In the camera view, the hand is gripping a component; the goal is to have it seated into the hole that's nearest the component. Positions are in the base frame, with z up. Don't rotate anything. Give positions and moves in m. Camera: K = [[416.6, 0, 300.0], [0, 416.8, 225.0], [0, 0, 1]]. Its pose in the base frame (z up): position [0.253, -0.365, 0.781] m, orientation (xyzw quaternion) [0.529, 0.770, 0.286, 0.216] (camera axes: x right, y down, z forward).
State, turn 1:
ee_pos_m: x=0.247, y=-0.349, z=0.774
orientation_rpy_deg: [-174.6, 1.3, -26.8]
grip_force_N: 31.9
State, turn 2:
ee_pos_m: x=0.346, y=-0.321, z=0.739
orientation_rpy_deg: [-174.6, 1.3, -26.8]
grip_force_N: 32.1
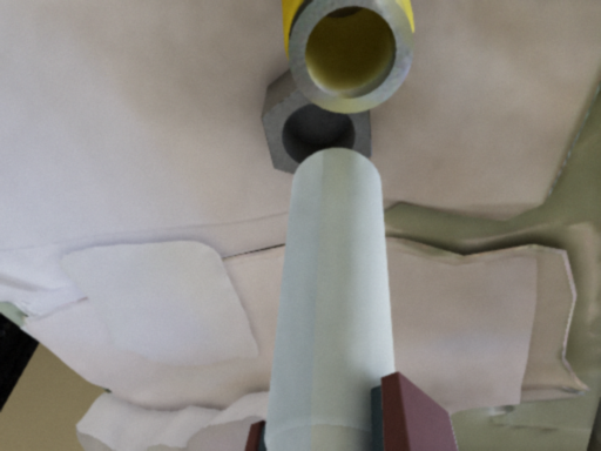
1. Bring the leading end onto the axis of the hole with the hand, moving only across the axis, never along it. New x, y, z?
x=0.354, y=-0.326, z=0.739

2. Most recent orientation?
[-174.6, 1.3, -26.8]

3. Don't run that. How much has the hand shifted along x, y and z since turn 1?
x=0.099, y=0.028, z=-0.035

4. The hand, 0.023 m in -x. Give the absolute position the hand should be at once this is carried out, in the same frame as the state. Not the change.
x=0.323, y=-0.321, z=0.739
